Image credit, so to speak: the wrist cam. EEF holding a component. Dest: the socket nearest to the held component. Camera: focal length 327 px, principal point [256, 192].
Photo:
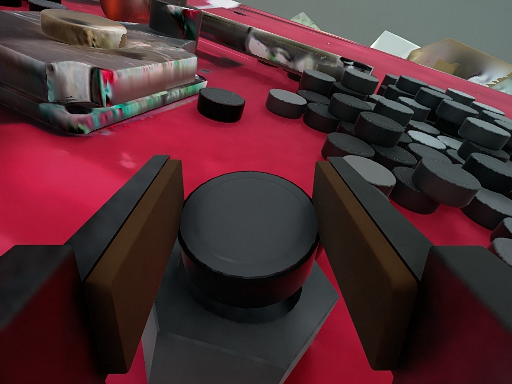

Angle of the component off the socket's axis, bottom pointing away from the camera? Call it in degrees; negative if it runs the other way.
14
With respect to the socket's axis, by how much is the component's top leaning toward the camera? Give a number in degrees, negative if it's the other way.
14
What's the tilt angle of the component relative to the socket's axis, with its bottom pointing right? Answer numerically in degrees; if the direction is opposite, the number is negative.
10
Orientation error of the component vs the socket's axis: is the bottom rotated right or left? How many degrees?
right, 10°
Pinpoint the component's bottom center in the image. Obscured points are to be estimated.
[248, 250]
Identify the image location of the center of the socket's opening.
[241, 266]
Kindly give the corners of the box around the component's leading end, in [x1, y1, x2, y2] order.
[184, 204, 312, 311]
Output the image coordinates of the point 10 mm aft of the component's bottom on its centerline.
[249, 226]
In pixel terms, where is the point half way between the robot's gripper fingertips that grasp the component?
[248, 187]
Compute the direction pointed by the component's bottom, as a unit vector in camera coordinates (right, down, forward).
[-0.03, 0.71, 0.70]
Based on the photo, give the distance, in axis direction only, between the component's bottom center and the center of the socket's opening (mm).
6.2 mm
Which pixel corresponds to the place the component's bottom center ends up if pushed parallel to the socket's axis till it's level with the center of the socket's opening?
[243, 266]
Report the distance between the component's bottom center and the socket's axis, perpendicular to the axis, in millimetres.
0.5 mm
